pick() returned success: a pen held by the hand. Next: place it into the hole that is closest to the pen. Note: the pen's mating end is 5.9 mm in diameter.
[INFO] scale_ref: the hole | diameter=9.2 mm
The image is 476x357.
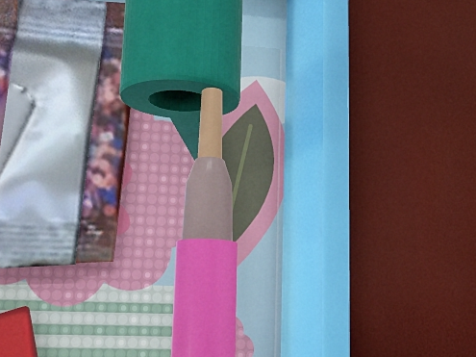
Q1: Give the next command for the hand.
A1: Tilt the pen's back end 4° to the far side, pivoting on its leading end. Move the pen 4 mm left and 10 mm to the far side. Then guide it straight in.
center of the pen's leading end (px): x=212, y=91
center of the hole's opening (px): x=180, y=101
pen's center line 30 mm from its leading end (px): x=203, y=340
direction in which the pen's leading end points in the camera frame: [0.02, -0.98, 0.22]
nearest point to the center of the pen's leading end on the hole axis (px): x=179, y=114
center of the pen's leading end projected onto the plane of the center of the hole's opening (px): x=212, y=77
